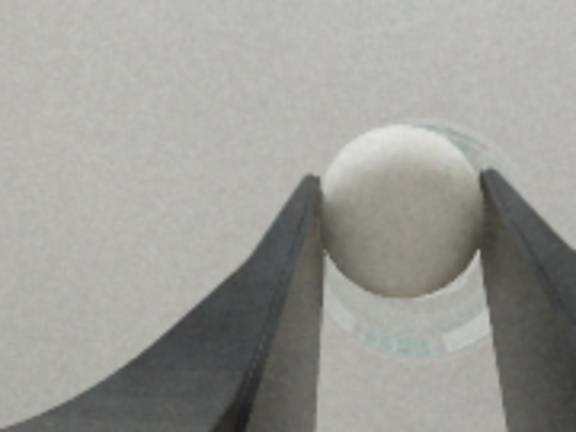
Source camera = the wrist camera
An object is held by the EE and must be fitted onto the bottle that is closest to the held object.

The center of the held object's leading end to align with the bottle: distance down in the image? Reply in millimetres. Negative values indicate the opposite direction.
+7.4
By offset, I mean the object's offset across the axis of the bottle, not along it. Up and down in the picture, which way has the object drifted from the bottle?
Up
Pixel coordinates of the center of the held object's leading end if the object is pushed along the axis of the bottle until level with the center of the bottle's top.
[400, 207]
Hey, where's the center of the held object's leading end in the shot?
[400, 204]
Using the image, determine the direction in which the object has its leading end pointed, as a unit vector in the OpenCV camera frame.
[-0.05, -0.12, 0.99]
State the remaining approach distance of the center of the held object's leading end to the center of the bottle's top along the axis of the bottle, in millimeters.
Hard to tell when looking along the axis: probably 10 to 29 mm. A look from the side would help.
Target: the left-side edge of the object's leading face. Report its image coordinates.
[319, 205]
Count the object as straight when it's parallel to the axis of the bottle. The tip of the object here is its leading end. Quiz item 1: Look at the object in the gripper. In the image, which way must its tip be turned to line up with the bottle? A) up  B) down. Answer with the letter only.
B
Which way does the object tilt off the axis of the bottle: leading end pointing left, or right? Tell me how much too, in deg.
2.1 degrees left
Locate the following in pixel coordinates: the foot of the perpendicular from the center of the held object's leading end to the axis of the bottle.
[430, 246]
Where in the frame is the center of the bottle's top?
[426, 243]
